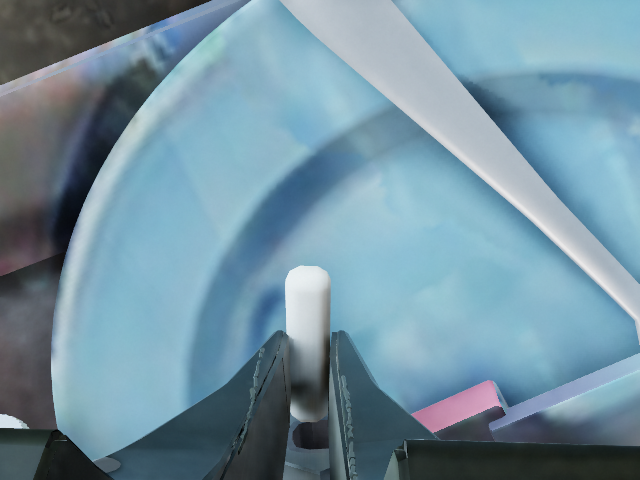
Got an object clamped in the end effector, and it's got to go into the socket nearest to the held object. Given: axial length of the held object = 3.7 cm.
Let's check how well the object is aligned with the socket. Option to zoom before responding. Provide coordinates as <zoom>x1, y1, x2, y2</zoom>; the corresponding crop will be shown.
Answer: <zoom>180, 250, 410, 480</zoom>
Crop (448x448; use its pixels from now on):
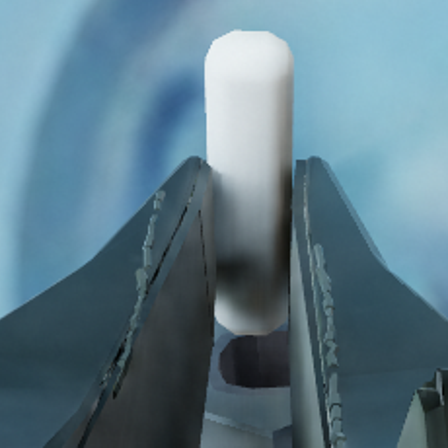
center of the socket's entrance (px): (276, 358)
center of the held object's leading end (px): (252, 321)
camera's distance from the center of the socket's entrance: 15.9 cm
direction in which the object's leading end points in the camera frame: [0.00, 0.85, 0.53]
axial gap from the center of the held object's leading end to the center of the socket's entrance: 2.7 mm
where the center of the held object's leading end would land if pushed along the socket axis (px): (254, 343)
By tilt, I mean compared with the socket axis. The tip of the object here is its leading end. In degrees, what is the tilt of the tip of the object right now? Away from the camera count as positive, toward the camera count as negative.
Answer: +15°
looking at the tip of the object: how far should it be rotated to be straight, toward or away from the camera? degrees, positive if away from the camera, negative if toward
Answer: -15°
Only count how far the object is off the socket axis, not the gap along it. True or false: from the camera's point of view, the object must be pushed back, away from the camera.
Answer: False
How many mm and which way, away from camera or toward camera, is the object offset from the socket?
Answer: 3.4 mm away from the camera.
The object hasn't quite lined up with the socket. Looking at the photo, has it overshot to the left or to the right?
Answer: It has overshot to the left.
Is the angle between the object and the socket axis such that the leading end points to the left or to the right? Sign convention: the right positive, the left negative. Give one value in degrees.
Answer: -4
